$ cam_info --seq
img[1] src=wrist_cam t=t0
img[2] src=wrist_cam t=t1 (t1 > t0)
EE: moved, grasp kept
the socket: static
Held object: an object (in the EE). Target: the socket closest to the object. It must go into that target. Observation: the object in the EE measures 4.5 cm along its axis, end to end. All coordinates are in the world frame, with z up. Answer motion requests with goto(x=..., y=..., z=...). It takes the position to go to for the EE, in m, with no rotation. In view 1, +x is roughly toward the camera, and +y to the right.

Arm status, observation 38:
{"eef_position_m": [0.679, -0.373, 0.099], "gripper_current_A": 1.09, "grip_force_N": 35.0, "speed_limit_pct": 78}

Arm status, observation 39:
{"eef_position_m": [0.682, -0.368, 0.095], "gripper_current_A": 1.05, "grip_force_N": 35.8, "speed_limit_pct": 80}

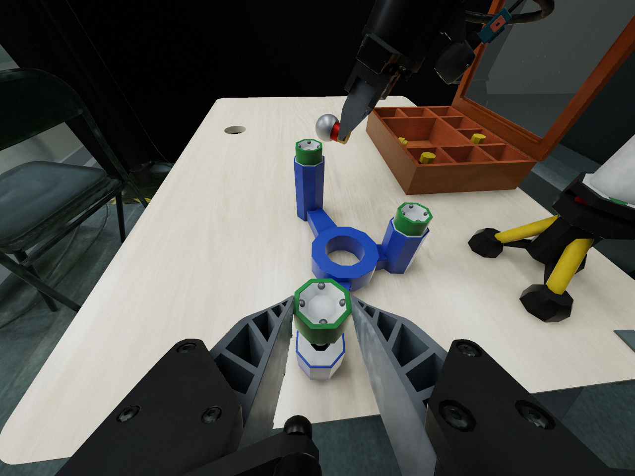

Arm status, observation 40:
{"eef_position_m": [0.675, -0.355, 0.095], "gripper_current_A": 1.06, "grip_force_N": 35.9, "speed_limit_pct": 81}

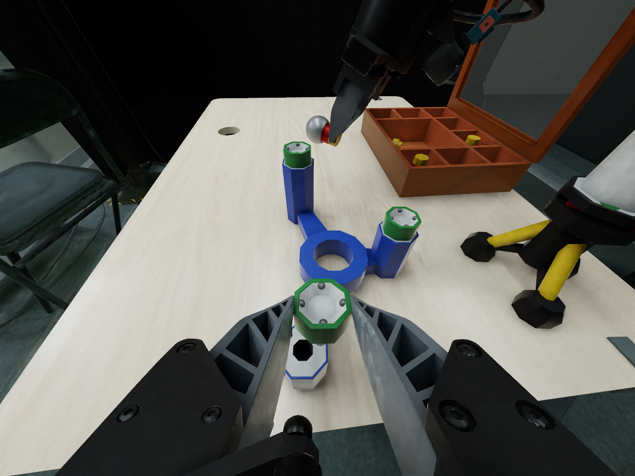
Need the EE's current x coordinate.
0.675
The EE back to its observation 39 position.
goto(x=0.682, y=-0.368, z=0.095)
